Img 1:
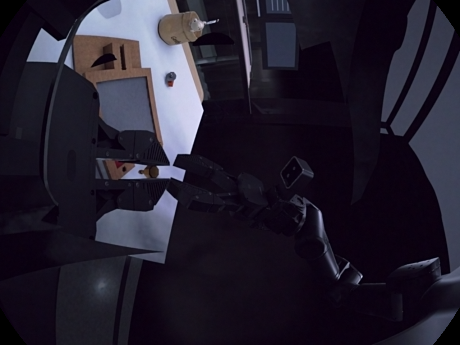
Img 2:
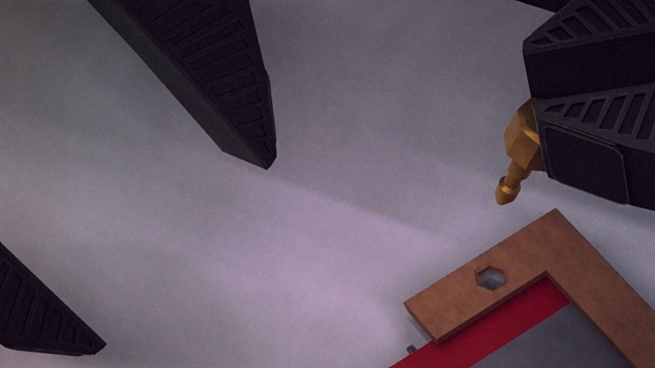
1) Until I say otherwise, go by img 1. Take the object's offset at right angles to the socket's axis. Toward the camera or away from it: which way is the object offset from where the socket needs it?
Toward

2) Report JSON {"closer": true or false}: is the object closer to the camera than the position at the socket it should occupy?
{"closer": true}

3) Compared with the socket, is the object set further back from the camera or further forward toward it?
Further forward

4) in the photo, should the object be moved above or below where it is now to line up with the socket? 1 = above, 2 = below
1

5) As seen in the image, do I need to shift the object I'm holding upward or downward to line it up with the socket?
upward

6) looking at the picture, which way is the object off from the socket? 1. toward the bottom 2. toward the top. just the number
1

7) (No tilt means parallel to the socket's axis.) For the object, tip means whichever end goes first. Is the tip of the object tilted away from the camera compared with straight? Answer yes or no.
yes

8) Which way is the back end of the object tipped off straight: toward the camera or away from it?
The back end is tipped toward the camera.

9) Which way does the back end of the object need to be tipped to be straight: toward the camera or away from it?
The back end needs to be tipped away from the camera.
